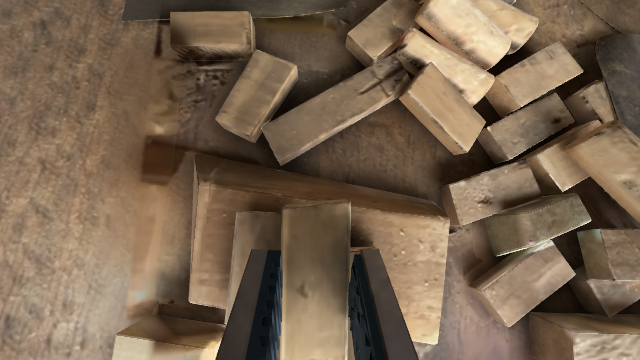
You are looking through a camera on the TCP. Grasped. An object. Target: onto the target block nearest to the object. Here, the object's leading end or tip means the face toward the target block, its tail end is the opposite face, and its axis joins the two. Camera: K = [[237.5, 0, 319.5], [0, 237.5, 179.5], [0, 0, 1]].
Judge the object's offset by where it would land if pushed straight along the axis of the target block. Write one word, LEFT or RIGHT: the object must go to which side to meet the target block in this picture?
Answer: LEFT

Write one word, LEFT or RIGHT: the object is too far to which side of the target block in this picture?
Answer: RIGHT

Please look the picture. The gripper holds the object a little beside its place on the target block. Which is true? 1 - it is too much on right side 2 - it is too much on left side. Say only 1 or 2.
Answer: 1

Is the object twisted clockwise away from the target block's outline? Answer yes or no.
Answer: No

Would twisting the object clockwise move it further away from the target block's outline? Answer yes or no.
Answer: No

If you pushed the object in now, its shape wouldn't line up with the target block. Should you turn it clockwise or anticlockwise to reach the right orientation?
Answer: Turn it clockwise.

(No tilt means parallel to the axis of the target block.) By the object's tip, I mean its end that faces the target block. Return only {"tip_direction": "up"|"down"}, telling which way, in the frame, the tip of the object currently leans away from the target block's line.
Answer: {"tip_direction": "up"}

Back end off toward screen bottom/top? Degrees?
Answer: Toward screen bottom, 9°

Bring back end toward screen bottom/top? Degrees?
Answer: Toward screen top, 9°
